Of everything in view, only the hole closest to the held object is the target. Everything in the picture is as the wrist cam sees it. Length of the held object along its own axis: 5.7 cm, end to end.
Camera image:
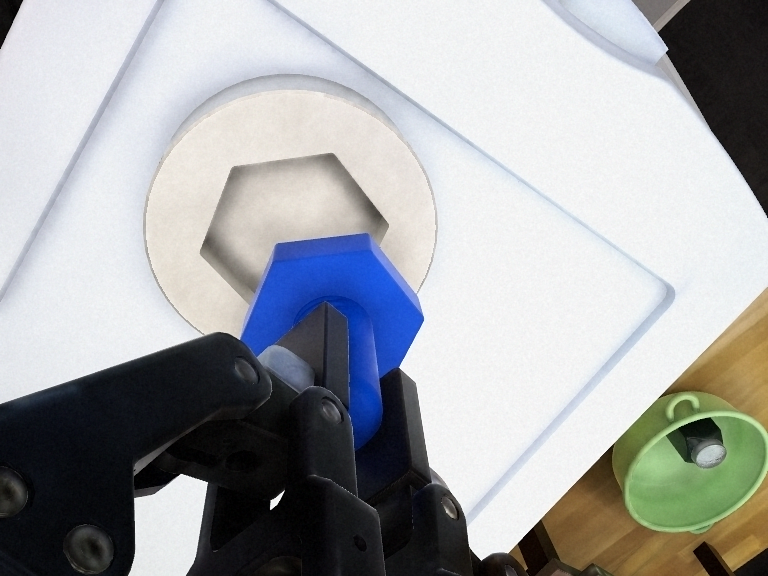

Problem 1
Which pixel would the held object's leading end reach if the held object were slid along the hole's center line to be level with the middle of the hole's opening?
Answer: x=327, y=283

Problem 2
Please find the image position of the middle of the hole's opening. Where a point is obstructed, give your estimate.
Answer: x=295, y=239

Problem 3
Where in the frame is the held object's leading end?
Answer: x=332, y=308

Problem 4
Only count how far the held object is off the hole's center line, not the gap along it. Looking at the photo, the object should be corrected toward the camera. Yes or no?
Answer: Yes

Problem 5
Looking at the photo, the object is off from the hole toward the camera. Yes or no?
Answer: No

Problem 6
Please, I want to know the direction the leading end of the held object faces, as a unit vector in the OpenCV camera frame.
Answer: [-0.08, -0.43, 0.90]

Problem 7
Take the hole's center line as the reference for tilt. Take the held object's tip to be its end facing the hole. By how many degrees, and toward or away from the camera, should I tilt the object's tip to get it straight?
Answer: 2.0 degrees, toward the camera.

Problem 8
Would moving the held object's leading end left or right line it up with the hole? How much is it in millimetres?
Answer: left, 8.0 mm

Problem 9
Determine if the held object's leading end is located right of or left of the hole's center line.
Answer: right

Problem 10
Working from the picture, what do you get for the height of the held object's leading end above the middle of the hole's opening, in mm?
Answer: 16.4 mm

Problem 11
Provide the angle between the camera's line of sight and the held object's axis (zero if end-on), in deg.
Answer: 27.2°

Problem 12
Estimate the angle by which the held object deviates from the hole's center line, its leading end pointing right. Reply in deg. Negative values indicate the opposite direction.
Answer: 4.1

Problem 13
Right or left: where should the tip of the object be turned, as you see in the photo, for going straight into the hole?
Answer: left

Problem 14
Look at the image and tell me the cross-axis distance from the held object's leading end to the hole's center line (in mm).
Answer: 18.4 mm
